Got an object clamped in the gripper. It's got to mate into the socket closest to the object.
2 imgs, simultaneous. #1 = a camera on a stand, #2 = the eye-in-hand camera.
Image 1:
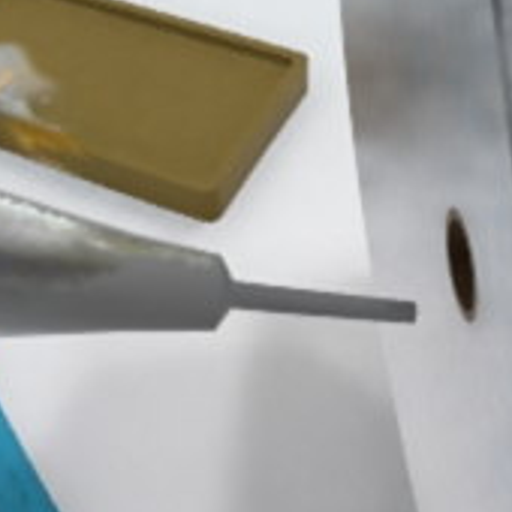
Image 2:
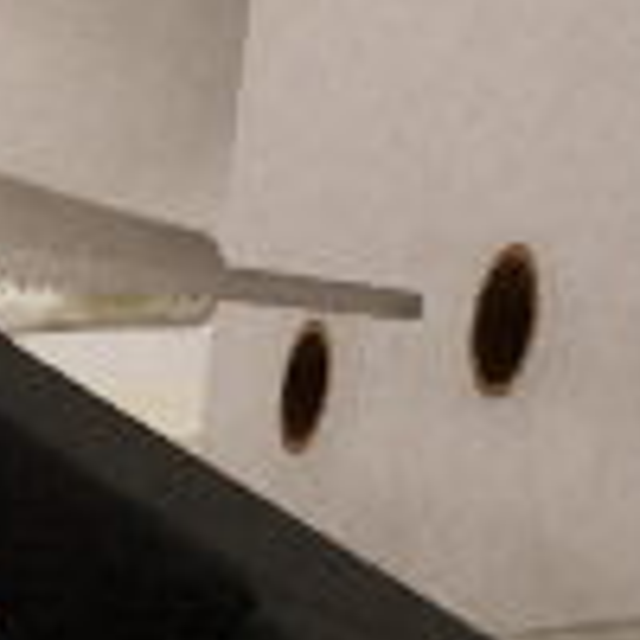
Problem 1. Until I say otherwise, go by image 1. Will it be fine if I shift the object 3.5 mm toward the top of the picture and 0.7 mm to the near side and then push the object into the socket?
Not yet. Tilt the object's tail end 14° toward the bottom of the picture and 8° to the far side, pivoting on its leading end. Then make that move, and slide it straight in.
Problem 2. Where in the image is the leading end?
(413, 312)
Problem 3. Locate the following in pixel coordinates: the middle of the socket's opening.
(460, 265)
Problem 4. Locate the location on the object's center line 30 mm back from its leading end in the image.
(78, 275)
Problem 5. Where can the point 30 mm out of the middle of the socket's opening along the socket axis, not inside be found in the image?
(132, 315)
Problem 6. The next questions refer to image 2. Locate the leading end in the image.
(415, 306)
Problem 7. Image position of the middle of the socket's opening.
(503, 321)
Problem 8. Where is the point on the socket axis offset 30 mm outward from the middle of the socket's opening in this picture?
(81, 232)
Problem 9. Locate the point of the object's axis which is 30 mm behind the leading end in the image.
(36, 261)
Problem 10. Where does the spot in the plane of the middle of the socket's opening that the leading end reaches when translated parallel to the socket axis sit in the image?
(481, 320)
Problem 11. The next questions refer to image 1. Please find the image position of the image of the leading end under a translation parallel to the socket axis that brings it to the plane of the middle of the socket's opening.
(465, 304)
